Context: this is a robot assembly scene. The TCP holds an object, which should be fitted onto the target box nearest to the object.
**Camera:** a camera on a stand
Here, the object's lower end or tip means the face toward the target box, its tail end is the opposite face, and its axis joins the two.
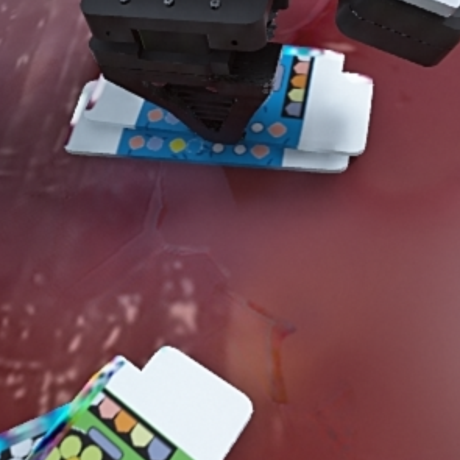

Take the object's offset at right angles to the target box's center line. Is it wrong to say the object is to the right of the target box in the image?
No
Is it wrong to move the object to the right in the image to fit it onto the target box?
Yes
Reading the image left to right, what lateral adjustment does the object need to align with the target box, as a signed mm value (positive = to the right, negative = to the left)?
-12.1 mm
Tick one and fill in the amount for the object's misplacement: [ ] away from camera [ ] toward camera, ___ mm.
Away from camera, 7.7 mm
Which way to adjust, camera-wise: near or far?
Near.
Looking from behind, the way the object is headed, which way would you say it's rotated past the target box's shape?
Clockwise.
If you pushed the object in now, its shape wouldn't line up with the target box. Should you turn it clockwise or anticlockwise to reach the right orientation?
Turn it anticlockwise.
